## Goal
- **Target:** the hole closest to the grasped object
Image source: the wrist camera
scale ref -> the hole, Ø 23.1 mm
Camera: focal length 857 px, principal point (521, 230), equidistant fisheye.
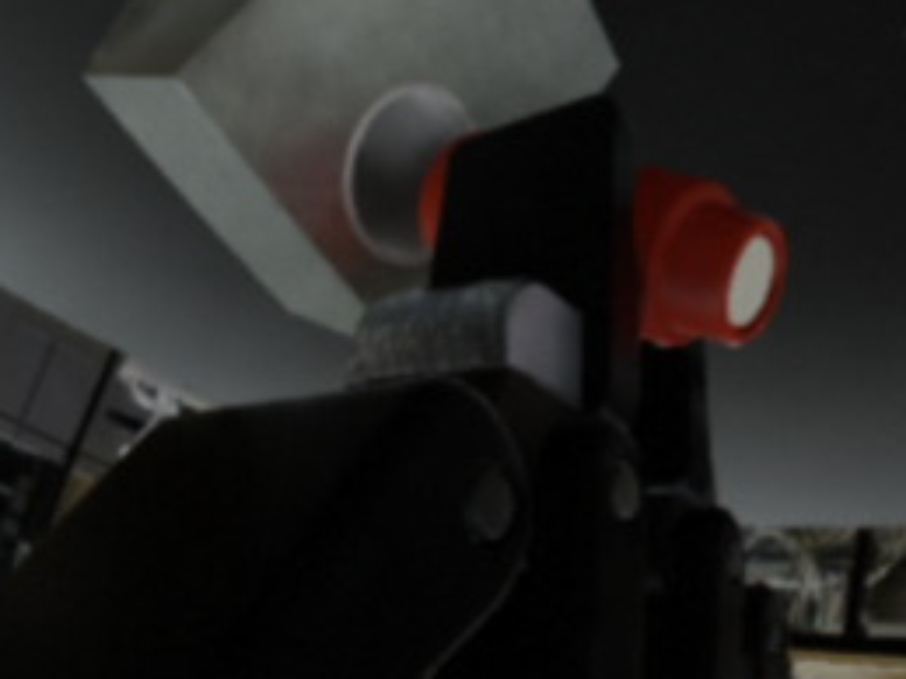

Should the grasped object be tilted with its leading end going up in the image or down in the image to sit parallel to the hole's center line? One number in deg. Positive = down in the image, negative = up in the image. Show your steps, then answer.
Leading end at (471, 200)
30 mm back along its center line: (649, 252)
If it were straight, that would be at (659, 236)
The difference has a component of 17.3 px down in the image
At about 8.84 px/mm, that's 17.3 / 8.84 = 2.0 mm
Its tail end leans asin(2.0 / 30) = 4° that way, so its leading end points up in the image
Final answer: 4
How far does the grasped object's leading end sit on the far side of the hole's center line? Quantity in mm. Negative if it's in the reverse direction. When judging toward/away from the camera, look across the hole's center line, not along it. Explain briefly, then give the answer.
Leading end at (471, 200), hole at (416, 175)
Gap along the axis ≈ 8.6 mm
Pushed straight in, it lands at (428, 191)
Its miss has a component of 14.7 px away from the camera
Scale that way ≈ 5.18 px/mm
Offset = 14.7 / 5.18 = 2.8 mm
Final answer: 2.8
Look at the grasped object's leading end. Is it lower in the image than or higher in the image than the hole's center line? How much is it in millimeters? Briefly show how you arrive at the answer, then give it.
Leading end at (471, 200), hole at (416, 175)
Gap along the axis ≈ 8.6 mm
Pushed straight in, it lands at (428, 191)
Its miss has a component of 14.6 px down in the image
Scale that way ≈ 7.09 px/mm
Offset = 14.6 / 7.09 = 2.1 mm
Final answer: lower, 2.1 mm
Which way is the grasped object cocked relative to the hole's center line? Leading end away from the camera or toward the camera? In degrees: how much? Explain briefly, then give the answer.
Leading end at (471, 200)
30 mm back along its center line: (649, 252)
If it were straight, that would be at (659, 236)
The difference has a component of 5.6 px toward the camera
At about 4.56 px/mm, that's 5.6 / 4.56 = 1.2 mm
Its tail end leans asin(1.2 / 30) = 2° that way, so its leading end points away from the camera
Final answer: away, 2°
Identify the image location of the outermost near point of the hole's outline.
(352, 163)
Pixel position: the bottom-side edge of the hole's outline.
(402, 256)
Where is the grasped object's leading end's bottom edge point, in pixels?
(456, 268)
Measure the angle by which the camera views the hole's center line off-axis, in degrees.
42°
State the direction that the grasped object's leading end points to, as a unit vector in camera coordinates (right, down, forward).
[-0.71, -0.22, 0.67]
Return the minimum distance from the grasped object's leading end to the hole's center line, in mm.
3.5 mm
